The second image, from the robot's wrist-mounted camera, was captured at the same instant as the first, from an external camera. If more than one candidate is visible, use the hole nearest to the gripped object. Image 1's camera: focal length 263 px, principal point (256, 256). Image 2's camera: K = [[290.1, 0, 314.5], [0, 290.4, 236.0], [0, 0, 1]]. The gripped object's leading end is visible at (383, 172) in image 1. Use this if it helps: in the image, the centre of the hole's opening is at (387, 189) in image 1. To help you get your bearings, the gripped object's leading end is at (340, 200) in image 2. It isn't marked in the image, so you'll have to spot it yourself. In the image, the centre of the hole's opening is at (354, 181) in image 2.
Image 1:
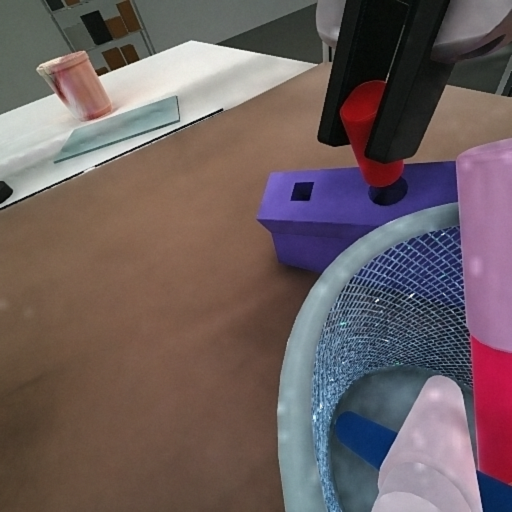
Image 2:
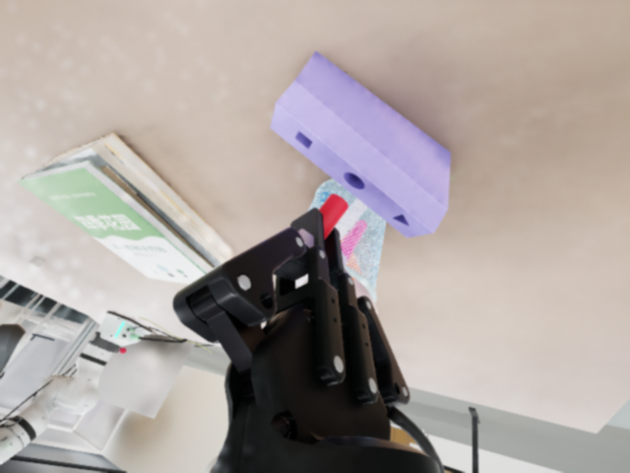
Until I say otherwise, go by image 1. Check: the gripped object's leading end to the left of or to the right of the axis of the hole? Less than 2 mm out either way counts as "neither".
neither
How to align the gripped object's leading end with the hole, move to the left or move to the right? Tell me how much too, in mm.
0.5 mm right
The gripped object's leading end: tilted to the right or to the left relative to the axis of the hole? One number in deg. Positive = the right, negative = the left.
2
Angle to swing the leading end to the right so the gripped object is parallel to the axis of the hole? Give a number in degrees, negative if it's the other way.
-2
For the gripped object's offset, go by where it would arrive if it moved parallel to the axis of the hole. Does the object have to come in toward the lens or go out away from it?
out
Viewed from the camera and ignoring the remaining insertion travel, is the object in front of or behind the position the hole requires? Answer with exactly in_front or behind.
in_front
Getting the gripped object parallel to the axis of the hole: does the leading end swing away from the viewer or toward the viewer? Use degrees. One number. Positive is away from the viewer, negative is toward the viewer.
-3
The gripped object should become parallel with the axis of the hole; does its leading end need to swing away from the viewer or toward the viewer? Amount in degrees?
3° toward
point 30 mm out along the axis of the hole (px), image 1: (380, 147)
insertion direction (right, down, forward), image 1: [0.49, 0.33, 0.81]
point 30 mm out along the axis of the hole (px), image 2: (329, 215)
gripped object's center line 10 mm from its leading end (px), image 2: (331, 211)
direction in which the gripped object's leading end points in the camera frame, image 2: [0.59, -0.79, 0.19]
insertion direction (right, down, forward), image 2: [0.56, -0.79, 0.24]
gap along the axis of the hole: 16.5 mm
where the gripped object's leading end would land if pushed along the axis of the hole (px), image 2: (353, 181)
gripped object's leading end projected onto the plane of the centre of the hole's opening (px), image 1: (386, 193)
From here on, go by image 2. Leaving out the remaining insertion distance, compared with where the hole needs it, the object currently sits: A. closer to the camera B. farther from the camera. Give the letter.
B
